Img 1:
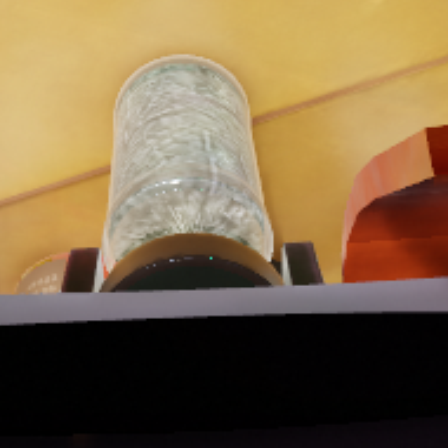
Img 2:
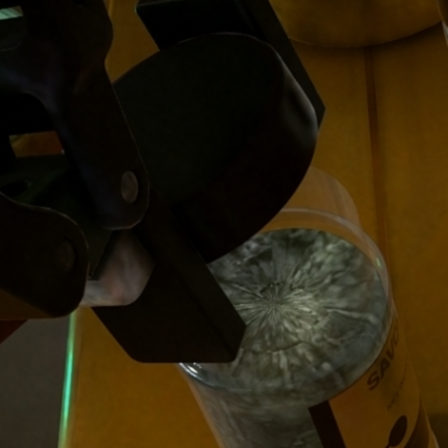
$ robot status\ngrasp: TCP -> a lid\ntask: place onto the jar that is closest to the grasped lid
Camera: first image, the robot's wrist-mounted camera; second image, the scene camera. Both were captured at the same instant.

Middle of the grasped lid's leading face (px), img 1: (193, 323)
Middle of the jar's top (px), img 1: (187, 252)
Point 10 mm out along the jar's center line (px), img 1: (189, 278)
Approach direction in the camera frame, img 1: [-0.02, -0.56, 0.83]
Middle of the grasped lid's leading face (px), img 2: (202, 175)
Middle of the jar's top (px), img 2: (270, 292)
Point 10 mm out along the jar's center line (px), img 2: (257, 258)
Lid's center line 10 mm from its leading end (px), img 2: (173, 136)
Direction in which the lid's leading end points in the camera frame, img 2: [0.48, 0.60, 0.63]
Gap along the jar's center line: 31.3 mm
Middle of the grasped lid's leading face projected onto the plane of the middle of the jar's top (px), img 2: (248, 288)
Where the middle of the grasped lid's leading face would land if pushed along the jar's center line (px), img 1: (189, 238)

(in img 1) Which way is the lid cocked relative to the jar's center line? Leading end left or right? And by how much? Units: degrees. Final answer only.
1 degree right

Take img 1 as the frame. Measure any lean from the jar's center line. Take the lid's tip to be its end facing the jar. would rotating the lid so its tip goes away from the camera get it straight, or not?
no

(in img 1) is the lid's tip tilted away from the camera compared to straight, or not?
yes

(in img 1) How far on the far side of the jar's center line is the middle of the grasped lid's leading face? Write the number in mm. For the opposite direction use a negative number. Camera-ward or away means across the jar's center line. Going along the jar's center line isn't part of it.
-4.7

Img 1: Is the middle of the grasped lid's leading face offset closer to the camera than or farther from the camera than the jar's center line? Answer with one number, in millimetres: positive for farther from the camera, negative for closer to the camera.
-4.7
